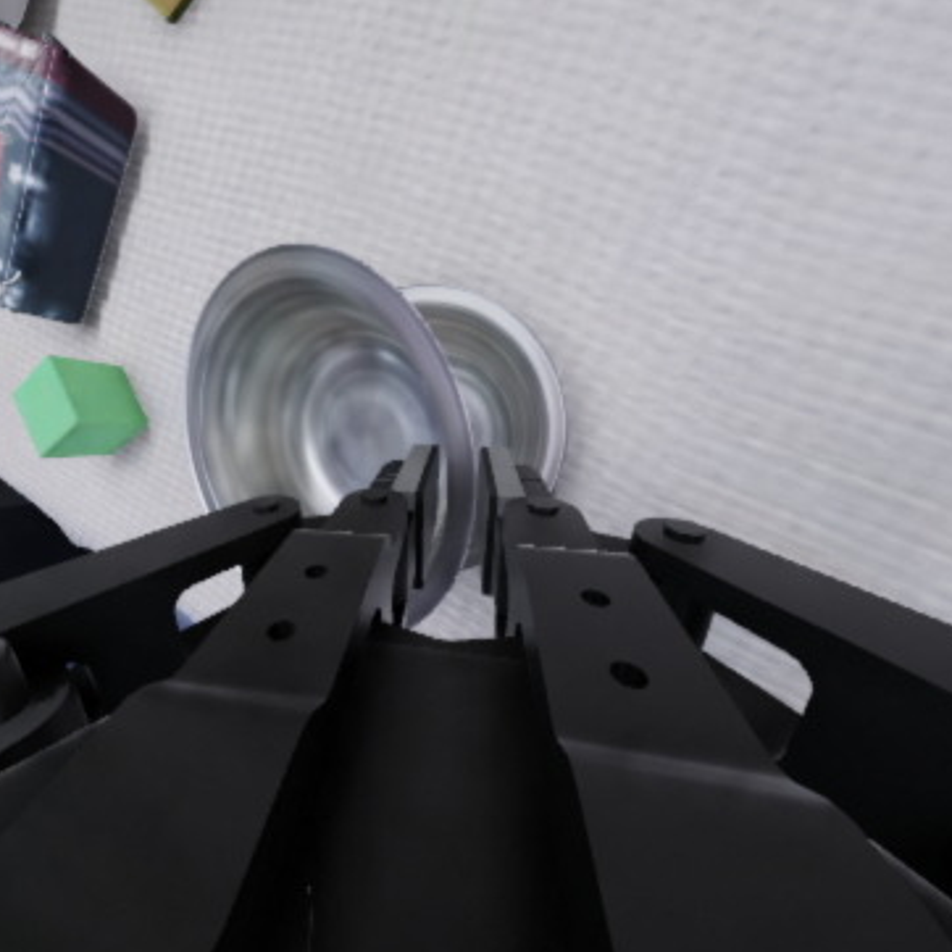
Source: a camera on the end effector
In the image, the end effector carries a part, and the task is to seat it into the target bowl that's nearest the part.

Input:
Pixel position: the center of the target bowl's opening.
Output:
(410, 435)

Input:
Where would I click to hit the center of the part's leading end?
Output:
(371, 441)

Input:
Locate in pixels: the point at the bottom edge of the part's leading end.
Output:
(380, 520)

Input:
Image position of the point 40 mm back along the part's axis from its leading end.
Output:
(303, 460)

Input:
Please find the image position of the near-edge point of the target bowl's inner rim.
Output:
(549, 430)

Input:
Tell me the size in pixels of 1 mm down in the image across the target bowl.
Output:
2.2

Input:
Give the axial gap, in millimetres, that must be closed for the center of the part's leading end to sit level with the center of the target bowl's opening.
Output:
Unclear at this size: about 9 to 29 mm. A closer look would help.

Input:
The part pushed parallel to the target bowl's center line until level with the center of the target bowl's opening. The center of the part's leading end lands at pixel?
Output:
(386, 440)

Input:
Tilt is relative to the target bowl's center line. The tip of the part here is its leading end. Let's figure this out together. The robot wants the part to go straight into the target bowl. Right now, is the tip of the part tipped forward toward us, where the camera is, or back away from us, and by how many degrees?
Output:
Forward toward us, 16 degrees.

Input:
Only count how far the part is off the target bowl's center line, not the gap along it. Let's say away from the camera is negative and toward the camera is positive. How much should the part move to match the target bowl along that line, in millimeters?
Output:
+11.6 mm

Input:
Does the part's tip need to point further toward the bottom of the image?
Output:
Yes

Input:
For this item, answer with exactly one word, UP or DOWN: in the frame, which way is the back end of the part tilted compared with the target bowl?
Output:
DOWN
